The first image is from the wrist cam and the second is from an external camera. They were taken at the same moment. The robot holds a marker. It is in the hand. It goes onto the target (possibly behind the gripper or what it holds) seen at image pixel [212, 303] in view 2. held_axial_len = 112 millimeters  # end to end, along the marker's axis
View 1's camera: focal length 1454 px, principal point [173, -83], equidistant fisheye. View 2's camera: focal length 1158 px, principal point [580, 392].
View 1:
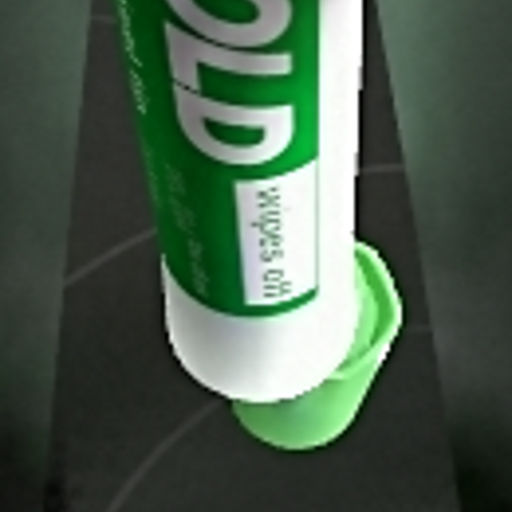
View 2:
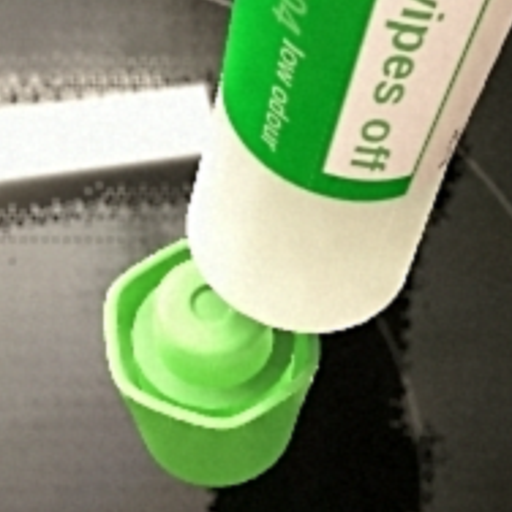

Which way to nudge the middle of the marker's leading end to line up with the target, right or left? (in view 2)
Left
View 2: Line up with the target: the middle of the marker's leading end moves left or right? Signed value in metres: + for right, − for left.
-0.0072
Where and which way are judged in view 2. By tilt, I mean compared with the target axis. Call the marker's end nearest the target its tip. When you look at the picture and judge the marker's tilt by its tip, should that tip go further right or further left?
The tip should go further right.
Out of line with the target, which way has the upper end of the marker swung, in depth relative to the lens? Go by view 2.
Away from the lens
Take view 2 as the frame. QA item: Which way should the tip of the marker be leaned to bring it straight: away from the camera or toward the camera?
The tip should be leaned 3° away from the camera.
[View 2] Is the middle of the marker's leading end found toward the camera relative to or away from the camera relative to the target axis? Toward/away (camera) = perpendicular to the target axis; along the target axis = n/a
Away
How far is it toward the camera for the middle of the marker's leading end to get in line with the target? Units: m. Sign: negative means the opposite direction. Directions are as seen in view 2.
+0.0053
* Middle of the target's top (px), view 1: [319, 277]
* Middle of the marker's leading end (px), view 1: [261, 315]
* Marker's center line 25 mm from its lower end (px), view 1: [253, 198]
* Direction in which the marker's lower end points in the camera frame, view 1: [0.08, 0.64, 0.76]
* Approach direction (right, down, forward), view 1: [-0.02, 0.70, 0.72]
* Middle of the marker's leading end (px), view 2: [301, 237]
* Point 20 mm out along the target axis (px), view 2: [206, 178]
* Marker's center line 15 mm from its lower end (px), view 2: [334, 133]
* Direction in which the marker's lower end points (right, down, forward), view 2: [-0.36, 0.42, 0.83]
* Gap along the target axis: 0.0029 m
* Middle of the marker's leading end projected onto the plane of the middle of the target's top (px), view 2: [300, 253]
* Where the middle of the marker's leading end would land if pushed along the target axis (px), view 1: [259, 329]
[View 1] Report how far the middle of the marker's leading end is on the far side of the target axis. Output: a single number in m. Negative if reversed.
-0.0074
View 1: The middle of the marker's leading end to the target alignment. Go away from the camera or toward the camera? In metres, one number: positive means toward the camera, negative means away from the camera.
-0.0074
